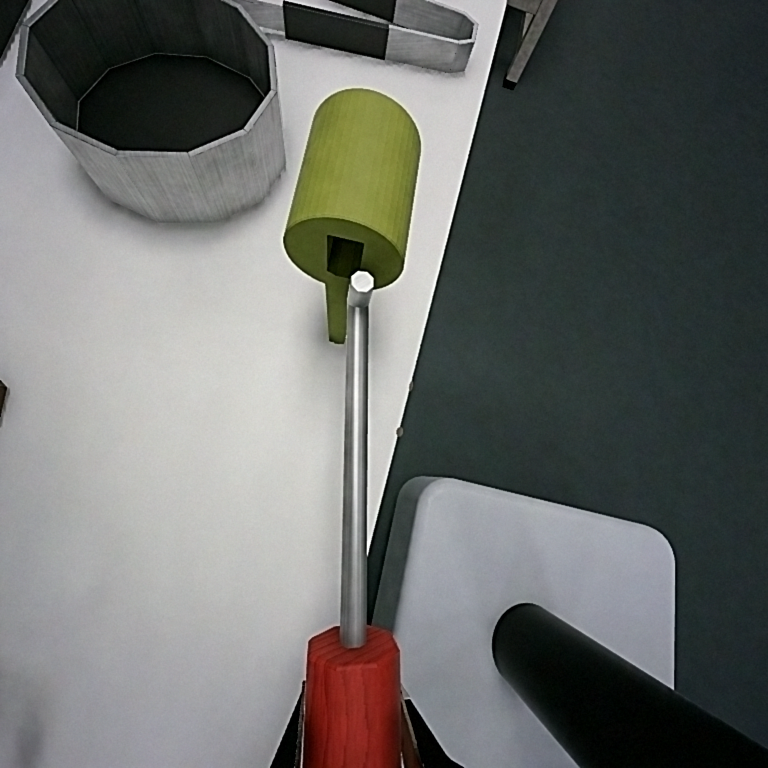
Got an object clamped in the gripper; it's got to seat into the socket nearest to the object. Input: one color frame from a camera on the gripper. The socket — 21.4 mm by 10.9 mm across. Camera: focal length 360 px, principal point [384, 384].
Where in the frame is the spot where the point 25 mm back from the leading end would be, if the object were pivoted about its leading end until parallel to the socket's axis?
[346, 357]
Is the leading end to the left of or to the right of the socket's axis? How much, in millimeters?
6.4 mm right
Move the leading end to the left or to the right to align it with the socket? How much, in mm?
6.4 mm left
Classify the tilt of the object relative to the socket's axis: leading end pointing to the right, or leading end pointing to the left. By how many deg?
9° left
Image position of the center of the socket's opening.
[344, 259]
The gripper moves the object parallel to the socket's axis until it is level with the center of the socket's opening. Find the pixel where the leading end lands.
[362, 269]
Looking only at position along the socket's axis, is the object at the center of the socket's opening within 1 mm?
No
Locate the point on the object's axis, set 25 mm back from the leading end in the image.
[358, 358]
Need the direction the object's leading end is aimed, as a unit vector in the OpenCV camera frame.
[0.00, -0.97, 0.24]
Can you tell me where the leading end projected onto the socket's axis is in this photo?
[340, 275]
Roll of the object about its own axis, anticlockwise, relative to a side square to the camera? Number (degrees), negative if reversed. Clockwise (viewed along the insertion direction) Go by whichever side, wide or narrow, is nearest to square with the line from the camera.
-5
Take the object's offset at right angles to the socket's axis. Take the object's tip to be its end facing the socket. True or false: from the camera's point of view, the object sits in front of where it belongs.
False
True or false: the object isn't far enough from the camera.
False
